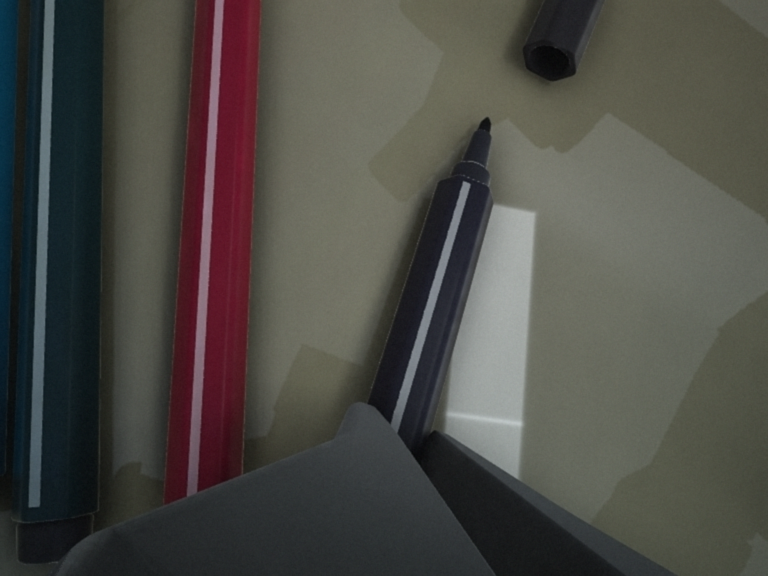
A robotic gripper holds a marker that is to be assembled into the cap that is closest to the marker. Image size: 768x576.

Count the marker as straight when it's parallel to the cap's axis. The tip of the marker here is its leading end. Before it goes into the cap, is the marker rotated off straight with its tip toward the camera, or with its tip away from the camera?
It's rotated with its tip away from the camera.

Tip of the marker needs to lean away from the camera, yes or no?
No

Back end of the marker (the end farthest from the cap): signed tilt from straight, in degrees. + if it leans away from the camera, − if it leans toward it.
-5.1°

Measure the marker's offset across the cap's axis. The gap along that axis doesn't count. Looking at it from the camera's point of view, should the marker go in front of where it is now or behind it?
front

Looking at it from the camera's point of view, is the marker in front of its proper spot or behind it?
behind

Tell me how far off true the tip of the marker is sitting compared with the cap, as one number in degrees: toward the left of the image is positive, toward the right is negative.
6.2°

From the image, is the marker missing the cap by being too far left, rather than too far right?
Yes

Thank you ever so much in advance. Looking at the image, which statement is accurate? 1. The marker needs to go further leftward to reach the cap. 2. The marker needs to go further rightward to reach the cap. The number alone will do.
2

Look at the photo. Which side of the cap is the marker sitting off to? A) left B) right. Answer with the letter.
A
